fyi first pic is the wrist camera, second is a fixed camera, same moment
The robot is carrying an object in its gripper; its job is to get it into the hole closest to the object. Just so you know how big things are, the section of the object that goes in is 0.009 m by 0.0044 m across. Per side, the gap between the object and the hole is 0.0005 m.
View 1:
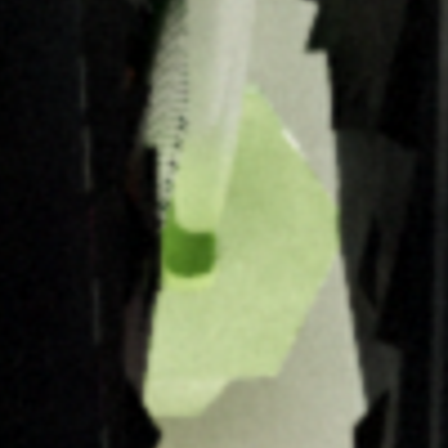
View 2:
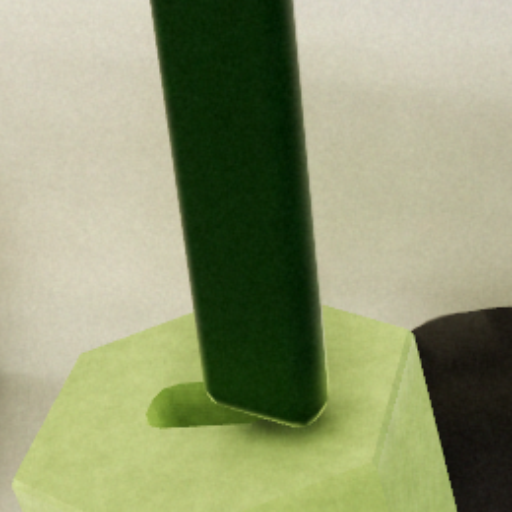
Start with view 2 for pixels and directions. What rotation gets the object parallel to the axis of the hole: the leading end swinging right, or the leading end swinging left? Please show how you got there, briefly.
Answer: Leading end at (268, 405)
20 mm back along its center line: (240, 160)
If it were straight, that would be at (193, 160)
The difference has a component of 43.3 px right
At about 15.51 px/mm, that's 43.3 / 15.51 = 2.8 mm
Its rear end leans asin(2.8 / 20) = 8° that way, so its leading end points left
So: Right

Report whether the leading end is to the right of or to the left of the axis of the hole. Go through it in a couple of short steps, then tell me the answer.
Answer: Leading end at (268, 405), hole at (213, 402)
Gap along the axis ≈ 0.9 mm
Pushed straight in, it lands at (271, 415)
Its miss has a component of 52.0 px right
Scale that way ≈ 13.93 px/mm
Offset = 52.0 / 13.93 = 3.7 mm
So: Right

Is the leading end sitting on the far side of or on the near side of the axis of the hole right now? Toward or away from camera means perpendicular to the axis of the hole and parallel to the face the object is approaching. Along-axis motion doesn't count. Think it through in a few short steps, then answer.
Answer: Leading end at (268, 405), hole at (213, 402)
Gap along the axis ≈ 0.9 mm
Pushed straight in, it lands at (271, 415)
Its miss has a component of 29.3 px to the near side
Scale that way ≈ 7.77 px/mm
Offset = 29.3 / 7.77 = 3.8 mm
So: Near side

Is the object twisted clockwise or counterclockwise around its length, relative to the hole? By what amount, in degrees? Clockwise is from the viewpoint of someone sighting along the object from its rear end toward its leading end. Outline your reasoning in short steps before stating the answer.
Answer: Across its leading end, its midline runs from (214, 390) to (324, 421)
Matched to the hole, that would run from (207, 401) to (331, 410)
So it's rolled about 17° clockwise
So: 17° clockwise
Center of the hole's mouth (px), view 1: (187, 239)
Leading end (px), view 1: (204, 187)
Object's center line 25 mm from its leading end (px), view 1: (205, 160)
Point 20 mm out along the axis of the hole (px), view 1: (184, 258)
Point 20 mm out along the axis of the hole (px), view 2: (136, 165)
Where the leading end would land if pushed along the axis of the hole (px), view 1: (204, 186)

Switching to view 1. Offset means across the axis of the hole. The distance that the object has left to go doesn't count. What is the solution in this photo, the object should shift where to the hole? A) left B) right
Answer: A

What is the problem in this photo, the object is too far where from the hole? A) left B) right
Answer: B
